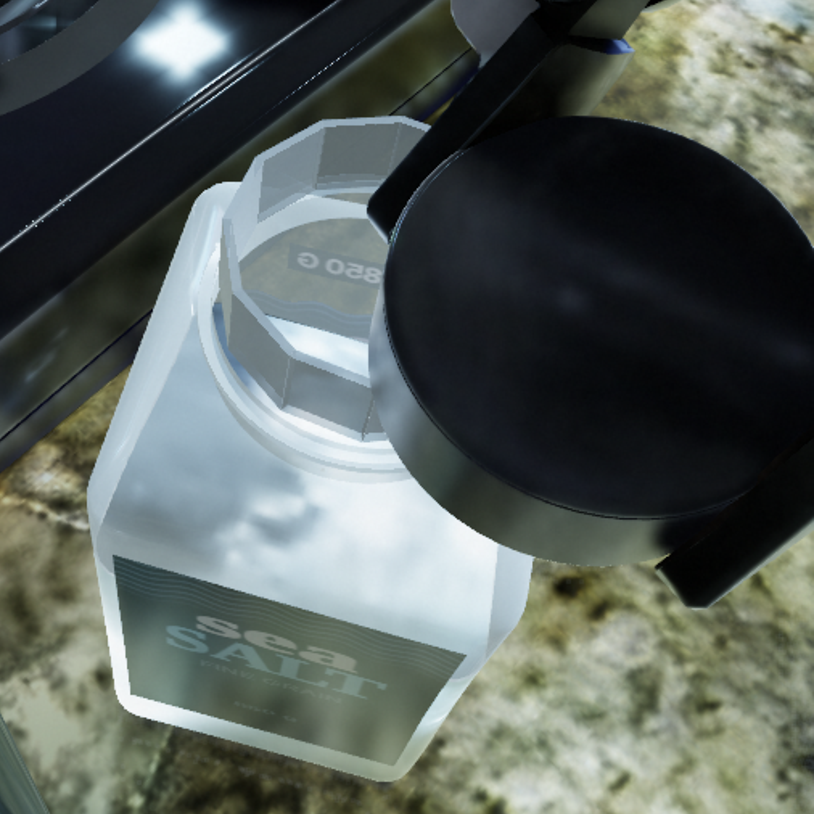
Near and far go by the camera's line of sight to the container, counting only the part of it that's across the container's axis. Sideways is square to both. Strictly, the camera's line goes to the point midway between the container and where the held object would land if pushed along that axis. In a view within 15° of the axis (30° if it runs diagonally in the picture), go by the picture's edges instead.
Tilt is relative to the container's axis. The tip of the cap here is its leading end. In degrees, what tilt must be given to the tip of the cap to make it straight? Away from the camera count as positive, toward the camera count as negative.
-4°

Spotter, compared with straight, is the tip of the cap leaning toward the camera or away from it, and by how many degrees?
Away from the camera, 4°

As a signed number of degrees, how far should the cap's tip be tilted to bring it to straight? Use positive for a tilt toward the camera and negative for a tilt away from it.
+4°

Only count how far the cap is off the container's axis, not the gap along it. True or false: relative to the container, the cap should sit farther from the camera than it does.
True

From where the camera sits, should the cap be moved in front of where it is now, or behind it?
behind

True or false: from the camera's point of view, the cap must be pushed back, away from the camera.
True

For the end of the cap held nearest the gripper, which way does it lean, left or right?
left

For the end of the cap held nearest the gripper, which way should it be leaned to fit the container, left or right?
right

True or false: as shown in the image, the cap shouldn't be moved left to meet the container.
False

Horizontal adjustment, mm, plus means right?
-29.9 mm

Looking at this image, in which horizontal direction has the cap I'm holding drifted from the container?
To the right.
